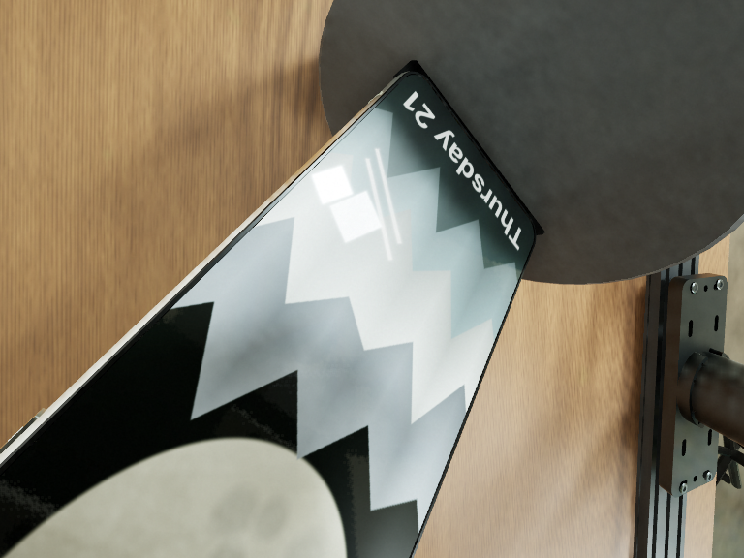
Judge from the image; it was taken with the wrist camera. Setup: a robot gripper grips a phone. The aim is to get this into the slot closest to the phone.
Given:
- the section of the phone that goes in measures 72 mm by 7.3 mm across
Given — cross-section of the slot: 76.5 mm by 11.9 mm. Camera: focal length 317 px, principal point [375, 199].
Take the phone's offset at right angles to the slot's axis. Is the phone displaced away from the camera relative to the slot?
No

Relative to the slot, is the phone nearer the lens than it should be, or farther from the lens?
Nearer

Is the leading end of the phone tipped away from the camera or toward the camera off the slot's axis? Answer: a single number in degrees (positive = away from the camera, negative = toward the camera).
-1

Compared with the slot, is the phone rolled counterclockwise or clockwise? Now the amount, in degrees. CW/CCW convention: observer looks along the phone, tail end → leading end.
Clockwise, 1°
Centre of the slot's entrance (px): [472, 159]
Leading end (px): [476, 156]
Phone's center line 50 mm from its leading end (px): [399, 278]
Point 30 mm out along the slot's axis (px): [433, 220]
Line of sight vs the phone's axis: 44°
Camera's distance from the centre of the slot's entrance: 11.4 cm
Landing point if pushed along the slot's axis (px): [479, 151]
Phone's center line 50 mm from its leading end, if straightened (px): [400, 277]
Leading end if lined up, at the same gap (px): [469, 163]
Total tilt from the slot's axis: 1°
